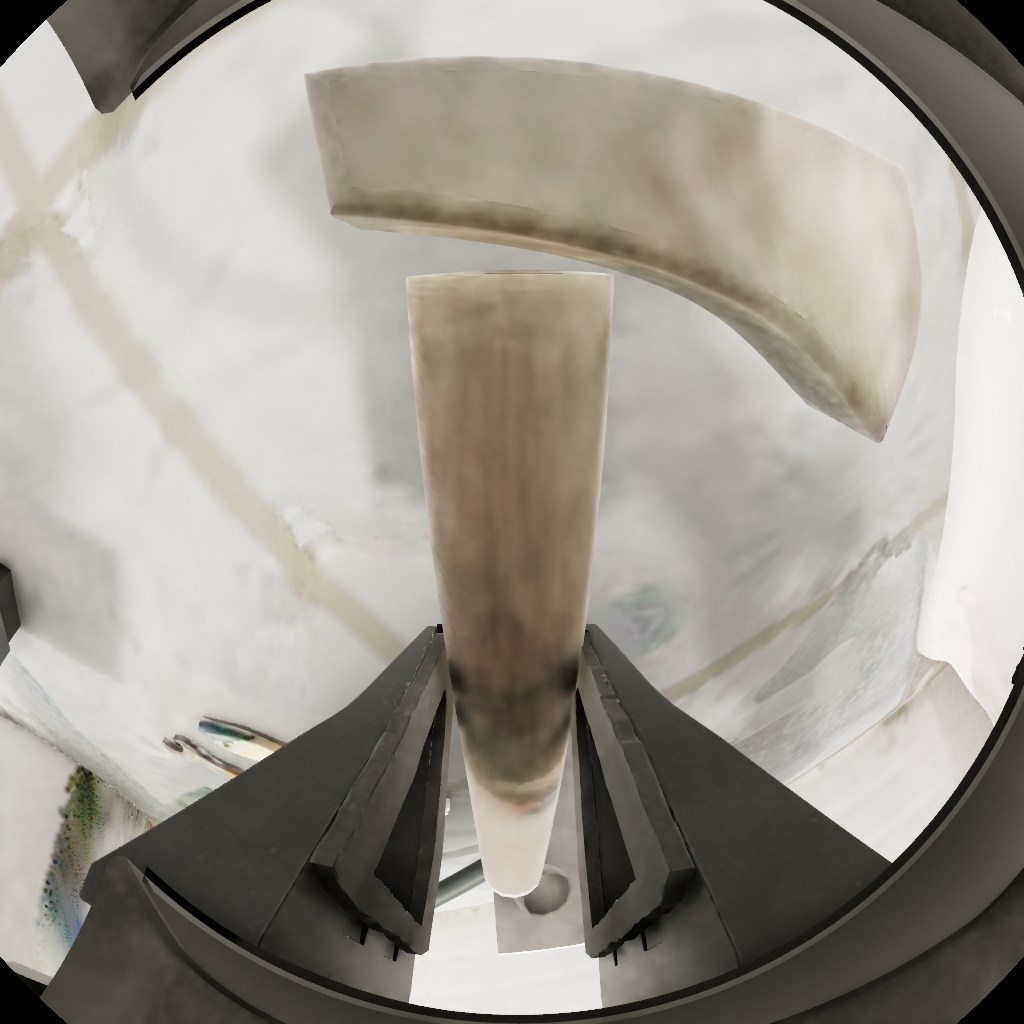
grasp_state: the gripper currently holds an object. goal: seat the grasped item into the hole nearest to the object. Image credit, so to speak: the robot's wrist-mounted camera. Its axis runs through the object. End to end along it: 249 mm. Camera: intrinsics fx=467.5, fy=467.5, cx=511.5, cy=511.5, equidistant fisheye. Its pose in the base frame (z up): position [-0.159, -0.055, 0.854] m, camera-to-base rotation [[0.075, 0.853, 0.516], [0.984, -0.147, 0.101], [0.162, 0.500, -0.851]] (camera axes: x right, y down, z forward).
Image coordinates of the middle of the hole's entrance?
[540, 888]
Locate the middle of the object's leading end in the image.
[512, 872]
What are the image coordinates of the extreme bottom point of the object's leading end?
[512, 898]
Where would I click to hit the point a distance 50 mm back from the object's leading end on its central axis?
[509, 838]
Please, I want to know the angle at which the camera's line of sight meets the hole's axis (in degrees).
15°
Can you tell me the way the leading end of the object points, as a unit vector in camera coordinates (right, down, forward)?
[0.03, 0.86, 0.50]
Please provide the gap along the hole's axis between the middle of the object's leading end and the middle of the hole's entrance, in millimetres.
13.5 mm
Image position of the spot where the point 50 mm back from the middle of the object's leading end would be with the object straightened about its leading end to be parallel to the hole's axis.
[479, 844]
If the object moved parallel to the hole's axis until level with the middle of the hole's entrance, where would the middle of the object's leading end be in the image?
[519, 878]
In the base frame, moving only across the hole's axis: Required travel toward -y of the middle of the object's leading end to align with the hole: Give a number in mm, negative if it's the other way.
-8.5
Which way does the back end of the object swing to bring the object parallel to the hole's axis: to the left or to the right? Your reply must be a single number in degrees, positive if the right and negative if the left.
-12
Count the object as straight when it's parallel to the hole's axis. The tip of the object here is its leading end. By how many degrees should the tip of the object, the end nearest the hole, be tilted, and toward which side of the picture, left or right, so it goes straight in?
12° to the right
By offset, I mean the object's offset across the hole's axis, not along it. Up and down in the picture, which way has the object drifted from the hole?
Up
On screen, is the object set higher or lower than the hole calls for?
higher
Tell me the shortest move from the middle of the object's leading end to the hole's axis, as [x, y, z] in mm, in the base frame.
[-1.5, 8.5, 8.0]
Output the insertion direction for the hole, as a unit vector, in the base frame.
[0.99, 0.17, 0.00]
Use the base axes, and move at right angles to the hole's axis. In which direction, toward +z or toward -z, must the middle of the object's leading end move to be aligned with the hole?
+z
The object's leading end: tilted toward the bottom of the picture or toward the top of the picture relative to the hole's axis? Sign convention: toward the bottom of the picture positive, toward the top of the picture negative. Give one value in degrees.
2
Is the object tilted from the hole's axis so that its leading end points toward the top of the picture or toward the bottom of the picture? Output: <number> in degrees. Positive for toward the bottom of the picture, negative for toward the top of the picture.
2
